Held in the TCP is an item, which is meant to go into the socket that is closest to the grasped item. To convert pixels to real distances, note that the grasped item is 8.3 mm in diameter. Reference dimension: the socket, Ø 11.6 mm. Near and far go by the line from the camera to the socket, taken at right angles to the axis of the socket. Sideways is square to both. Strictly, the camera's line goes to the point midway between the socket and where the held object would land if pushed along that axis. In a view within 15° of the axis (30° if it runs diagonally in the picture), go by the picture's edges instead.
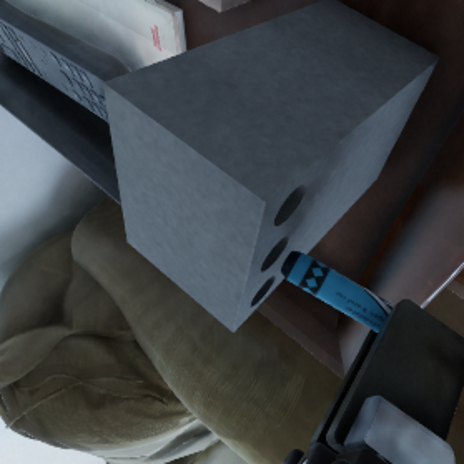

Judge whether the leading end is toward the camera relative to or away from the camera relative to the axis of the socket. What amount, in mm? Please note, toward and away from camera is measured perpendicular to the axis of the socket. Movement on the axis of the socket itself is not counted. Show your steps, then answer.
Leading end at (284, 260), socket at (275, 254)
Gap along the axis ≈ 2.5 mm
Pushed straight in, it lands at (277, 254)
Its miss has a component of 1.9 px away from the camera
Scale that way ≈ 0.85 px/mm
Offset = 1.9 / 0.85 = 2.2 mm
So: 2.2 mm away
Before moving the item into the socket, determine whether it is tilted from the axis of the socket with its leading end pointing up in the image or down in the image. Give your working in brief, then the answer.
Leading end at (284, 260)
20 mm back along its center line: (349, 297)
If it were straight, that would be at (345, 306)
The difference has a component of 10.1 px up in the image
At about 3.9 px/mm, that's 10.1 / 3.9 = 2.6 mm
Its tail end leans asin(2.6 / 20) = 7° that way, so its leading end points down in the image
So: down
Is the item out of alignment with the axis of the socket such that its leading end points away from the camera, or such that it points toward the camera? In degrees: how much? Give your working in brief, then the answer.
If it were straight, the item would be seen about 78° from end-on
It's seen about 88° from end-on
Its tail end leans 88 - 78 = 10° away from the camera, so its leading end points toward the camera
So: 10° toward
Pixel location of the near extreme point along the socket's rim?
(270, 250)
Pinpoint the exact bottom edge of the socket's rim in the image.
(261, 272)
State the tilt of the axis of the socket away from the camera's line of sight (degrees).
77
